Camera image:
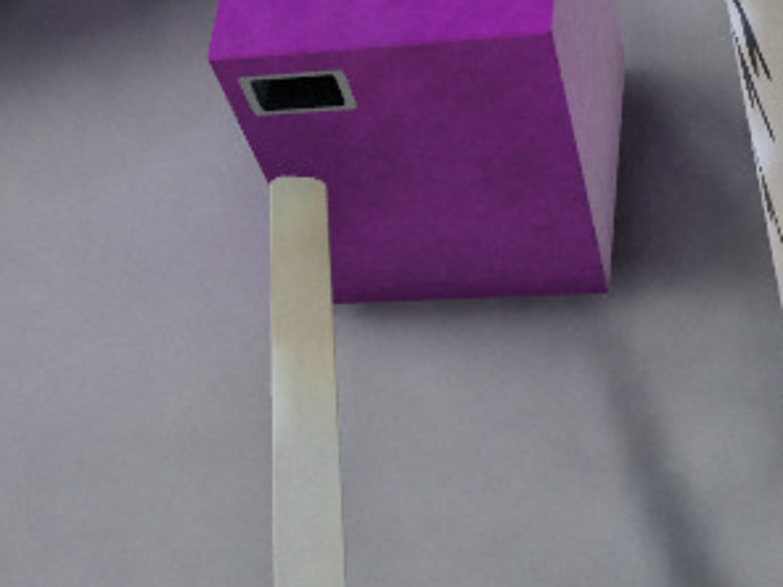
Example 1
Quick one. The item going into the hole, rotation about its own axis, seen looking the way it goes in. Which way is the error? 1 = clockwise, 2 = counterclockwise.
1
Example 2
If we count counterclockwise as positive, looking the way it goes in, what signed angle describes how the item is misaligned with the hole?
-17.2°
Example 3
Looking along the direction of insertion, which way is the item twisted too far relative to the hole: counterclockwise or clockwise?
clockwise
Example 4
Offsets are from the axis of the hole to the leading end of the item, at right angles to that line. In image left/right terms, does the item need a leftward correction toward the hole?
Yes
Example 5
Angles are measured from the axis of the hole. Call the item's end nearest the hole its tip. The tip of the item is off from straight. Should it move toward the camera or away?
toward
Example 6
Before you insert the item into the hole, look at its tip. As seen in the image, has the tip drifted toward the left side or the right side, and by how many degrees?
The left side, 6.8 degrees
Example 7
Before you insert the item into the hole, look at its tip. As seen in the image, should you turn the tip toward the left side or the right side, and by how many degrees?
The right side, 6.8 degrees
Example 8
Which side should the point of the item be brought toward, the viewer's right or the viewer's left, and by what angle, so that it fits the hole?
The viewer's right, 6.8°
